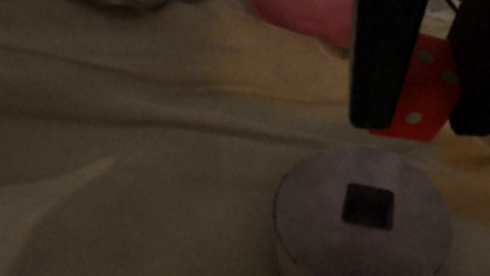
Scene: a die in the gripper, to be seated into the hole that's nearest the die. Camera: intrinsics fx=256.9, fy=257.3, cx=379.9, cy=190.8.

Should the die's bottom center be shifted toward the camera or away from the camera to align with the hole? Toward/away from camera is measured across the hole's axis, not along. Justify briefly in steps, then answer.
Bottom at (397, 114), hole at (369, 205)
Gap along the axis ≈ 33.4 mm
Pushed straight in, it lands at (367, 200)
Its miss has a component of 4.4 px away from the camera
Scale that way ≈ 2.38 px/mm
Offset = 4.4 / 2.38 = 1.8 mm
Answer: toward

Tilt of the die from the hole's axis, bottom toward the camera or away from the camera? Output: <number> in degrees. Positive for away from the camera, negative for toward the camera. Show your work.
Bottom at (397, 114)
10 mm back along its center line: (414, 80)
If it were straight, that would be at (411, 72)
The difference has a component of 4.7 px toward the camera
At about 2.13 px/mm, that's 4.7 / 2.13 = 2.2 mm
Its top leans asin(2.2 / 10) = 13° that way, so its bottom points away from the camera
Answer: 13

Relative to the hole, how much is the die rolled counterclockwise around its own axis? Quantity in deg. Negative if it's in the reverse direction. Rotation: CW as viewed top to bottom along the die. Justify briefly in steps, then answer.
Across its bottom, its midline runs from (365, 108) to (427, 119)
Matched to the hole, that would run from (365, 104) to (427, 123)
So it's rolled about 10° counterclockwise
Answer: 10

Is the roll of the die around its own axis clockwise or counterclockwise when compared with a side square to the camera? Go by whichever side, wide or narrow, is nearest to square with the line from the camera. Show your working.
Across its bottom, its midline runs from (365, 108) to (427, 119)
Square to the camera, that would run from (367, 98) to (426, 129)
So it's rolled about 25° counterclockwise
Answer: counterclockwise

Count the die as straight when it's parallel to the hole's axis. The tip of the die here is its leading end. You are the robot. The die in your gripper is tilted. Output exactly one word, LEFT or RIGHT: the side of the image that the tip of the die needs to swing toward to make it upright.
RIGHT
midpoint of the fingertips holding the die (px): (414, 95)
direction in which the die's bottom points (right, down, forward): [-0.28, 0.42, 0.86]
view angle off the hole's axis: 38°
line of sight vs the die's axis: 46°
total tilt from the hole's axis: 14°
